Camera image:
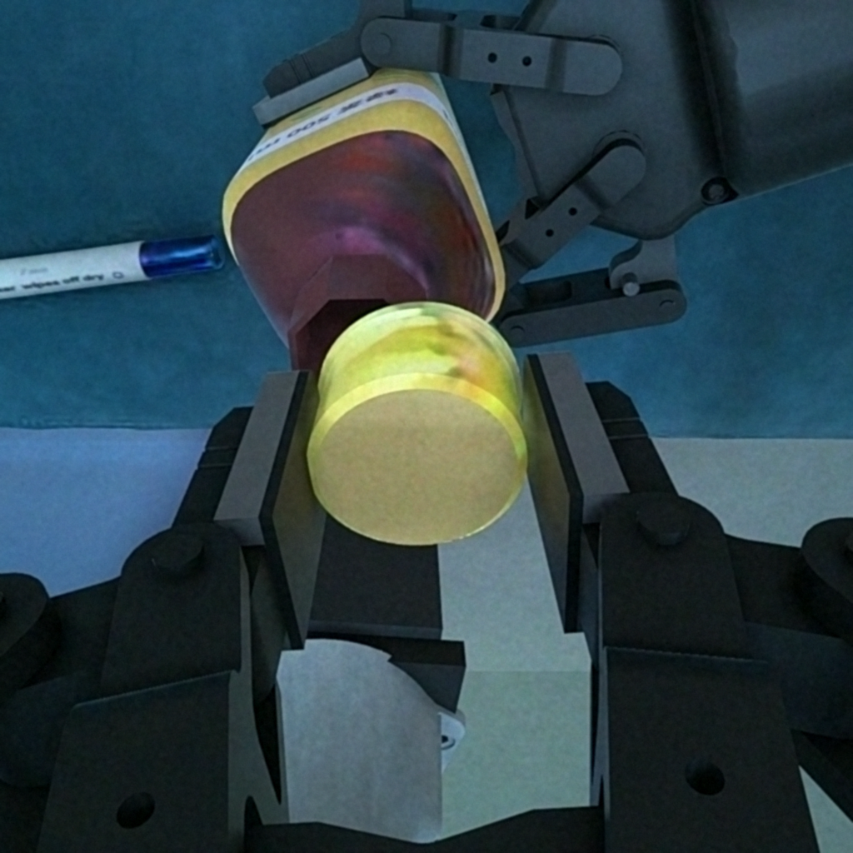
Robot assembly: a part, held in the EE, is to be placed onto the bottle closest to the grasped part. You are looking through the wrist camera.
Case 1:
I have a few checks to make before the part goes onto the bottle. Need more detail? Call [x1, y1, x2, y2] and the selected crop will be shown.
[190, 160, 610, 580]
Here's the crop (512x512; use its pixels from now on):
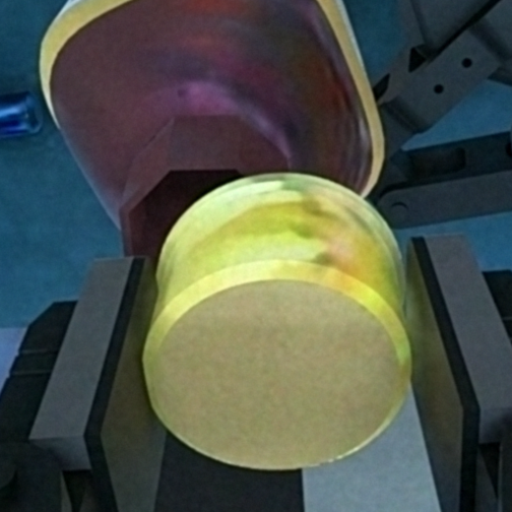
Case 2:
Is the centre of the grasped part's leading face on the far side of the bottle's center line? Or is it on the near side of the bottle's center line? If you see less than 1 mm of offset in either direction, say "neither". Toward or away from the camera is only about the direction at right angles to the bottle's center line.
Near side
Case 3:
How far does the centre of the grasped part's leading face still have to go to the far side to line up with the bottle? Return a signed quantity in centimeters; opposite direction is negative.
0.25
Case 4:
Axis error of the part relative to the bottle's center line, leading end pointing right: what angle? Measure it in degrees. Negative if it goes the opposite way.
1
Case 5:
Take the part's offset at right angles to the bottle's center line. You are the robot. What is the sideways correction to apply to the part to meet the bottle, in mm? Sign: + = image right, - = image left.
-10.6 mm
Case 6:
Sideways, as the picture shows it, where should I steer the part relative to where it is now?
Further left
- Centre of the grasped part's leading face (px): [280, 282]
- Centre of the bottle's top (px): [207, 240]
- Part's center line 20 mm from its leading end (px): [281, 368]
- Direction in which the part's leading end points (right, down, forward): [-0.01, -0.55, 0.84]
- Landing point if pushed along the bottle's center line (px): [278, 228]
